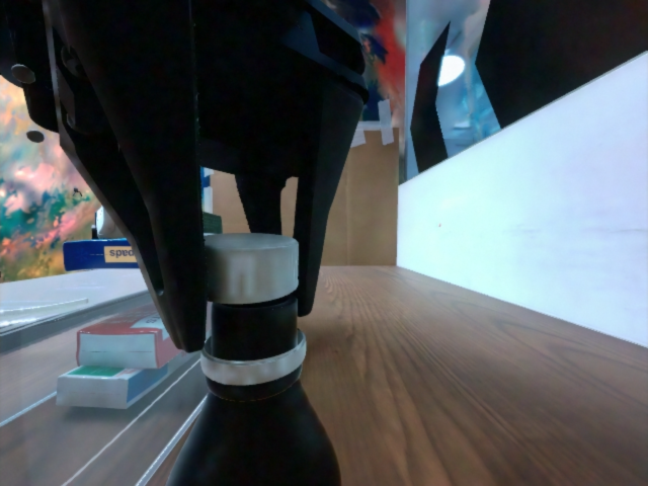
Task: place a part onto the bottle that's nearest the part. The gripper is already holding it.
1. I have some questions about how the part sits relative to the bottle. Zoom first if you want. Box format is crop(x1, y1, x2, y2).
crop(150, 200, 340, 390)
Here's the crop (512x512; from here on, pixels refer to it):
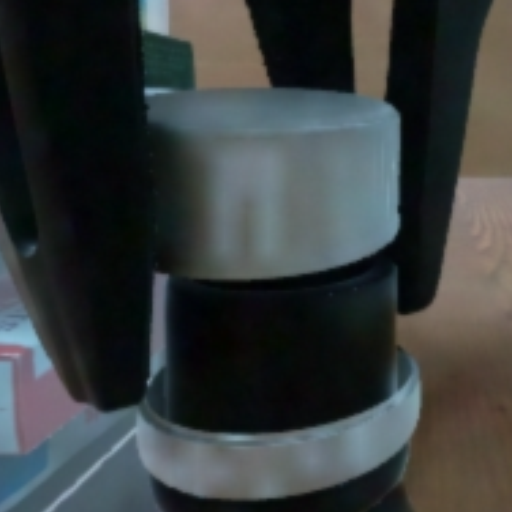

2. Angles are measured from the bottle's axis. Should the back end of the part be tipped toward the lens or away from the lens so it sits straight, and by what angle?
Away from the lens, 8.0°

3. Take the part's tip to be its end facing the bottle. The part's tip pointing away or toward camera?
away
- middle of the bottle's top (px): [285, 265]
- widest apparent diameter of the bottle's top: 233 px
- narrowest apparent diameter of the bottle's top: 55 px
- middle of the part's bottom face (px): [262, 225]
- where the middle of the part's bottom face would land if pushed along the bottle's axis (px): [262, 264]
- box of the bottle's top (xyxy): [164, 241, 397, 299]
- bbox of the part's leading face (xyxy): [108, 188, 398, 280]
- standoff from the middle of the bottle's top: 4.4 mm
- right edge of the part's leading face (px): [396, 219]
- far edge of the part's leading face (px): [263, 188]
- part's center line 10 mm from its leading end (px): [261, 138]
